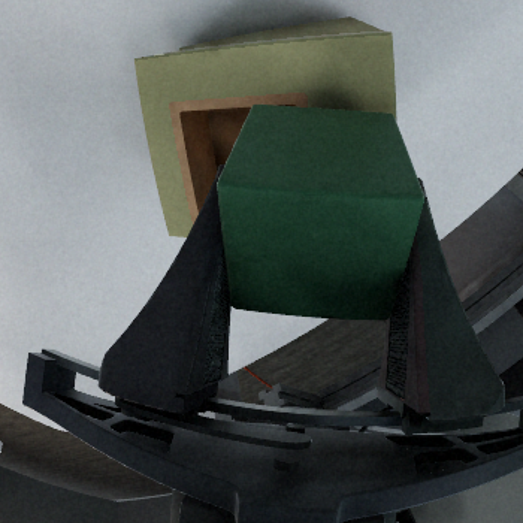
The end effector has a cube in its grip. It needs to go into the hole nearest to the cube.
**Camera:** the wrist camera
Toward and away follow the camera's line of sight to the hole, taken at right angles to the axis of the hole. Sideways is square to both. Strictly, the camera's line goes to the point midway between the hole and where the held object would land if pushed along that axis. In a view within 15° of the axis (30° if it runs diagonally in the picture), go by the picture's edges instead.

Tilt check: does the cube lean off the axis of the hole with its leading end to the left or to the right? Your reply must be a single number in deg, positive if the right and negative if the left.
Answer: -8.0

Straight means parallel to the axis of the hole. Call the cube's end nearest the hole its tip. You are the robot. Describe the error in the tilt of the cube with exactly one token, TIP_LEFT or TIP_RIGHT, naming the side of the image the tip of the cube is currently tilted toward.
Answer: TIP_LEFT

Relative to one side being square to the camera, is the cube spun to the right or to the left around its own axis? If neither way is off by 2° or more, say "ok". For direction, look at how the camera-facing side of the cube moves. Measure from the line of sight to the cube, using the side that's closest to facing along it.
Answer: ok

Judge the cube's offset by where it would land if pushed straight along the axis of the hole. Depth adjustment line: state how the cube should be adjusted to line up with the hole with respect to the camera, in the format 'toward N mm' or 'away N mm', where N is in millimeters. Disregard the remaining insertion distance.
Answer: away 20 mm

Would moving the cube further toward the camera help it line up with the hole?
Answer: No

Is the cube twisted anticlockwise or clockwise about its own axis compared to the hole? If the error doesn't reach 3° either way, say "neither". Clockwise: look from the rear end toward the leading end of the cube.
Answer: Clockwise

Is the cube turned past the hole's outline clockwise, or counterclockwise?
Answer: clockwise

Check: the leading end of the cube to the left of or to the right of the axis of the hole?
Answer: Right

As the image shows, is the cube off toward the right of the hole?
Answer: Yes

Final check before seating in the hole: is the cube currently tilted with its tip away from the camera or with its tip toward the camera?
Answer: It is tilted with its tip 7.3° toward the camera.

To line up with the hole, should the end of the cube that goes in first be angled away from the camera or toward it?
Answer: away
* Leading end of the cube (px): (319, 168)
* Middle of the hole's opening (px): (243, 166)
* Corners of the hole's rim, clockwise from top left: (179, 111), (297, 103), (308, 219), (199, 217)
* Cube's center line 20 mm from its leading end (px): (317, 200)
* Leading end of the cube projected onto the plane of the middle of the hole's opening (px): (322, 158)
